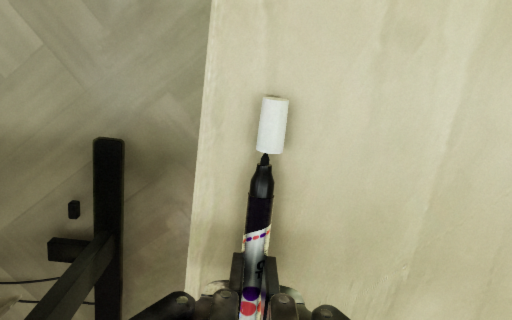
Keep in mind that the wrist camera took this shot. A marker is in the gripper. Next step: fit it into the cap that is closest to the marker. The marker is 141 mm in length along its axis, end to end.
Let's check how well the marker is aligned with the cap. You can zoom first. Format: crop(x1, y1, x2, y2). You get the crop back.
crop(220, 120, 320, 220)
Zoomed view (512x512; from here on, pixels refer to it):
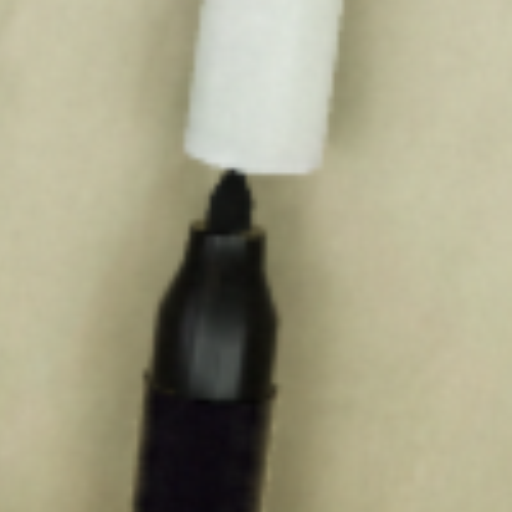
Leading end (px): [234, 168]
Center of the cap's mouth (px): [252, 154]
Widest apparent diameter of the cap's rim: 134 px
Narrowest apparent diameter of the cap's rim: 34 px
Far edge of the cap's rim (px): [254, 138]
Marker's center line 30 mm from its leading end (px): [204, 439]
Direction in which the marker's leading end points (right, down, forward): [0.10, -0.97, -0.22]
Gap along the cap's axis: 1 mm
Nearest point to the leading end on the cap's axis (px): [251, 166]
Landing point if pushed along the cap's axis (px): [236, 156]
